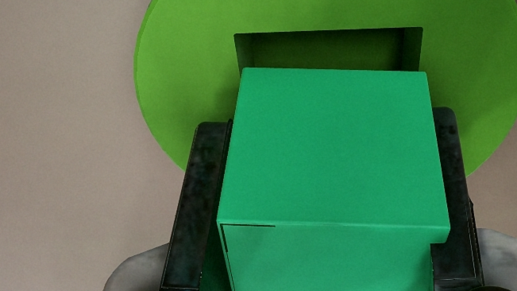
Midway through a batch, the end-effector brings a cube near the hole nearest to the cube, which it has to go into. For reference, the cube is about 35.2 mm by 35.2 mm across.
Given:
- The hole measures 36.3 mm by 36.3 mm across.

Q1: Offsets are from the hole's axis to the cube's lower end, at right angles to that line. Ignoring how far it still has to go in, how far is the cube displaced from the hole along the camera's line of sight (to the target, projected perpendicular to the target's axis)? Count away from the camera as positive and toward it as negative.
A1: +5.0 mm

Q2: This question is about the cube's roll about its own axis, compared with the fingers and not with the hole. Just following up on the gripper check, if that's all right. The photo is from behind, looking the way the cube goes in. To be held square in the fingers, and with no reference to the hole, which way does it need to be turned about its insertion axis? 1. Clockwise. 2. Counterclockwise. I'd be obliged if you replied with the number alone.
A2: 2

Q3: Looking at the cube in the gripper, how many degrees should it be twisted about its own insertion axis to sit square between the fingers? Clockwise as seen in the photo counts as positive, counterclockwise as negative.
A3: -9°

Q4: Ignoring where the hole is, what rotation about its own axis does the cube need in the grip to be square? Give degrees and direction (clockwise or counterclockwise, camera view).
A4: 9° counterclockwise

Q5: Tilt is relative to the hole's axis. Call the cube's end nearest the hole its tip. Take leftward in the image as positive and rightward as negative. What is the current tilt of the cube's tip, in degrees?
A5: -2°

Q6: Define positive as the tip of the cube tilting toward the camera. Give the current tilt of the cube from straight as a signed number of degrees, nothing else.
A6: 5

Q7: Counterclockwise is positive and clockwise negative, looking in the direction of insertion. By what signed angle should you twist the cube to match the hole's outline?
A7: +3°

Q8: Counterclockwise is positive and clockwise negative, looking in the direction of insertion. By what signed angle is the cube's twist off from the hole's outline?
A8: -3°
